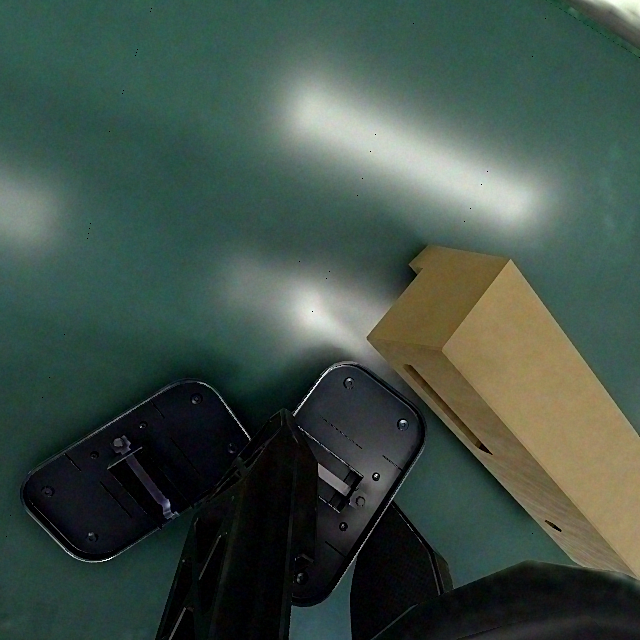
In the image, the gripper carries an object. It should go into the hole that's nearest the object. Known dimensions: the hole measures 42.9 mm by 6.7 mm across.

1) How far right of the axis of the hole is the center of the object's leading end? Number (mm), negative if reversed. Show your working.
Leading end at [388, 386], hole at [447, 410]
Gap along the axis ≈ 2.8 mm
Pushed straight in, it lands at [394, 379]
Its miss has a component of 60.6 px left
Scale that way ≈ 3.27 px/mm
Offset = 60.6 / 3.27 = 18.5 mm
Final answer: -18.5
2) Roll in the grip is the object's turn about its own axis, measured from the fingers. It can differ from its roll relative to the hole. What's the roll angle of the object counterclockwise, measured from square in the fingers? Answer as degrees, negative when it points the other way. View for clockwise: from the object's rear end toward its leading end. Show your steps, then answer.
Across its leading end, its midline runs from [353, 358] to [424, 413]
Square in the fingers, that would run from [359, 358] to [416, 412]
So it's rolled about 20° counterclockwise
Final answer: 20
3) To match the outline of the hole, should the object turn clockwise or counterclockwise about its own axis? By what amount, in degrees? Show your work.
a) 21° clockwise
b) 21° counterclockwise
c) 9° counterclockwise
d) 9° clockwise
Across its leading end, its midline runs from [353, 358] to [424, 413]
Matched to the hole, that would run from [359, 358] to [416, 412]
So it's rolled about 21° counterclockwise
Final answer: a
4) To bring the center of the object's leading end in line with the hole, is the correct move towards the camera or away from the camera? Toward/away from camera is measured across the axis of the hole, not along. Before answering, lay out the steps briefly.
Leading end at [388, 386], hole at [447, 410]
Gap along the axis ≈ 2.8 mm
Pushed straight in, it lands at [394, 379]
Its miss has a component of 7.4 px away from the camera
Scale that way ≈ 0.84 px/mm
Offset = 7.4 / 0.84 = 8.8 mm
Final answer: towards
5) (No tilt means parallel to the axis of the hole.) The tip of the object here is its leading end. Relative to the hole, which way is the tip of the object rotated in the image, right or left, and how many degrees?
Left, 3 degrees
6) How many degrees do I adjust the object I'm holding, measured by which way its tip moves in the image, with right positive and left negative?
3°
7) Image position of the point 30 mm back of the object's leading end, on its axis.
[336, 462]
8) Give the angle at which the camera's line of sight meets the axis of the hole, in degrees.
74°
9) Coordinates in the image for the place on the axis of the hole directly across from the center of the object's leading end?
[441, 417]
